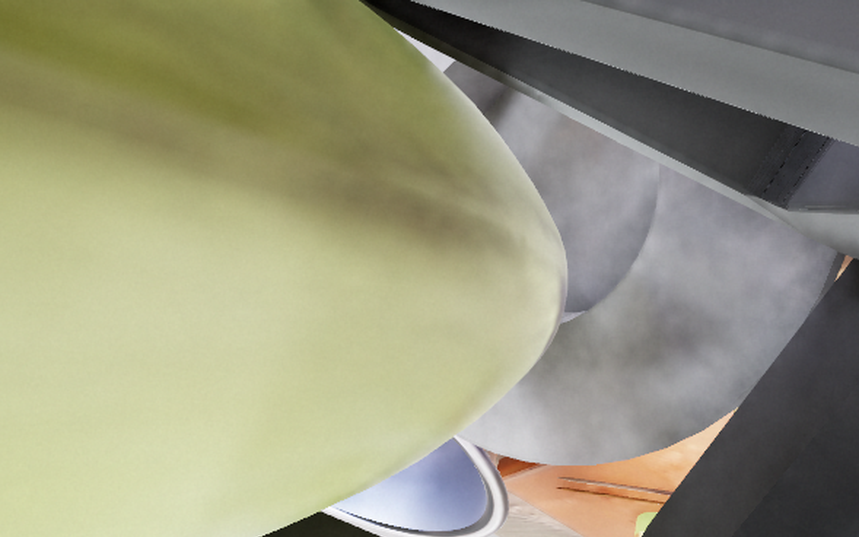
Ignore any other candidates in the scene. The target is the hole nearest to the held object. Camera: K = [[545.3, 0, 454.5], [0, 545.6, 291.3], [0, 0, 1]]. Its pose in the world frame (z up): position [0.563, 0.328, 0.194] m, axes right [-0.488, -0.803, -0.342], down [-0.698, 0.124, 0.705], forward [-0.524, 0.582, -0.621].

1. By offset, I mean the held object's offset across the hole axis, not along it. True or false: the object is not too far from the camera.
False
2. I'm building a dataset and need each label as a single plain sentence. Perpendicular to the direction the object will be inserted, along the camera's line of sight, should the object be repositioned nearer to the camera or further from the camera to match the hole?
It should be repositioned nearer to the camera.
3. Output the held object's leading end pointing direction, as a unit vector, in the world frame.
[-0.75, 0.05, -0.66]
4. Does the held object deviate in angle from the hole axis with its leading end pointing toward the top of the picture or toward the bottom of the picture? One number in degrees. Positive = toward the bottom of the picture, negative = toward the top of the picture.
10
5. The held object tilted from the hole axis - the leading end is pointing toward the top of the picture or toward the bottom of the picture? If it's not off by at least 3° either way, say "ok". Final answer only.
Down
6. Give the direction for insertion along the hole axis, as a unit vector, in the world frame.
[-0.63, 0.00, -0.78]
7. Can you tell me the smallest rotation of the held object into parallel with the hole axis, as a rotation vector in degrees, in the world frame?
[-2, -10, 2]
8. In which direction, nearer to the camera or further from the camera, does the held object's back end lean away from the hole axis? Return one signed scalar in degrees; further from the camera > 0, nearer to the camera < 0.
-1
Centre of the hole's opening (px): (508, 186)
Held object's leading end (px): (465, 283)
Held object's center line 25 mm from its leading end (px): (383, 272)
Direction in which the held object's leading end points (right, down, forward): [0.55, 0.06, 0.83]
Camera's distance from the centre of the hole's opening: 11.2 cm
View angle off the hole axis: 29°
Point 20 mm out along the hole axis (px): (451, 181)
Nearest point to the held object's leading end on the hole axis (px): (489, 184)
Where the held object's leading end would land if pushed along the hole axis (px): (485, 279)
